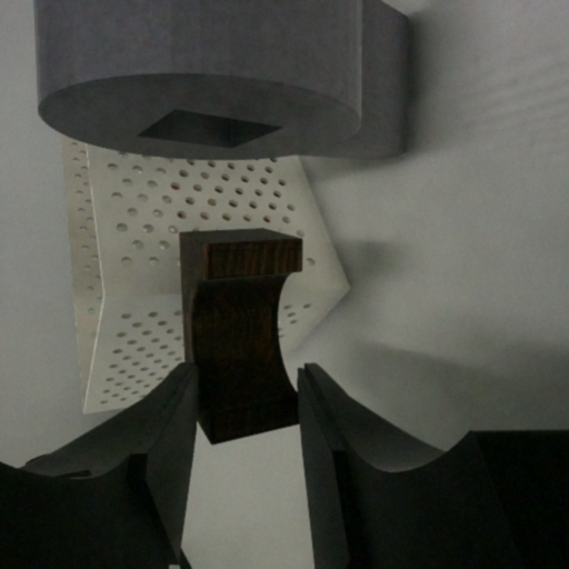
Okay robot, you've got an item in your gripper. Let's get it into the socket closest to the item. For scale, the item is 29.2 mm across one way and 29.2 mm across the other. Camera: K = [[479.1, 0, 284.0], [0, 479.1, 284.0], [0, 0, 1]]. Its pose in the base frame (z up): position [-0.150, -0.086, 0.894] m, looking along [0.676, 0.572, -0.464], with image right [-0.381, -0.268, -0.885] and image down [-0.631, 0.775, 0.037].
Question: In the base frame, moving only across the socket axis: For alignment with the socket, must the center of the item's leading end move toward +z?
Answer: yes
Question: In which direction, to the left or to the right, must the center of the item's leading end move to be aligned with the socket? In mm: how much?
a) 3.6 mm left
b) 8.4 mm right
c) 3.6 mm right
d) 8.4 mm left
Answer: d
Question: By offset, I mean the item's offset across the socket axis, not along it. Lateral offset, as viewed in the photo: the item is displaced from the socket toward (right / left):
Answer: Right
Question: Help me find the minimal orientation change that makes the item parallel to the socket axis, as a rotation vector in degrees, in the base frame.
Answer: [3, 2, 8]
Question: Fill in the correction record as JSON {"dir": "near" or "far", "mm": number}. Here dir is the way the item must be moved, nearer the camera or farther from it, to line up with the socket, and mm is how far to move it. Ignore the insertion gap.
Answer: {"dir": "near", "mm": 3.4}
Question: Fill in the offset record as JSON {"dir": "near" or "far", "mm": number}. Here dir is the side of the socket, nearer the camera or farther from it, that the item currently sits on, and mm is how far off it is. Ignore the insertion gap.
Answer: {"dir": "far", "mm": 3.4}
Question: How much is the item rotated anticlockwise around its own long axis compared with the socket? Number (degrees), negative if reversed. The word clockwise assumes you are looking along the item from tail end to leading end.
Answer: 8
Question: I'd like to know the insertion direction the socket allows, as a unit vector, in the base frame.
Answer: [0.59, -0.81, 0.00]
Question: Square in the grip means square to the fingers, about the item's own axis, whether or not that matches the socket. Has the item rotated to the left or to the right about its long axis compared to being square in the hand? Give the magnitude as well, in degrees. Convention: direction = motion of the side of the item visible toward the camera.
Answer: right, 22 degrees
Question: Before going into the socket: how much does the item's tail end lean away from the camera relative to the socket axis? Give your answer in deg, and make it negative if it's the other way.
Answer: 9
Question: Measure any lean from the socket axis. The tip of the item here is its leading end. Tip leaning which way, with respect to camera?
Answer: Toward the camera.
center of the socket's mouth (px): (207, 131)
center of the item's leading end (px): (238, 234)
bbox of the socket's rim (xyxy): [136, 109, 284, 148]
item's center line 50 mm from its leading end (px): (240, 388)
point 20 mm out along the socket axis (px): (209, 202)
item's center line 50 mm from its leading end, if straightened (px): (240, 397)
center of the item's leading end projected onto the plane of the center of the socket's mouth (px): (236, 135)
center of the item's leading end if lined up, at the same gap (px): (209, 234)
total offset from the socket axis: 9.0 mm
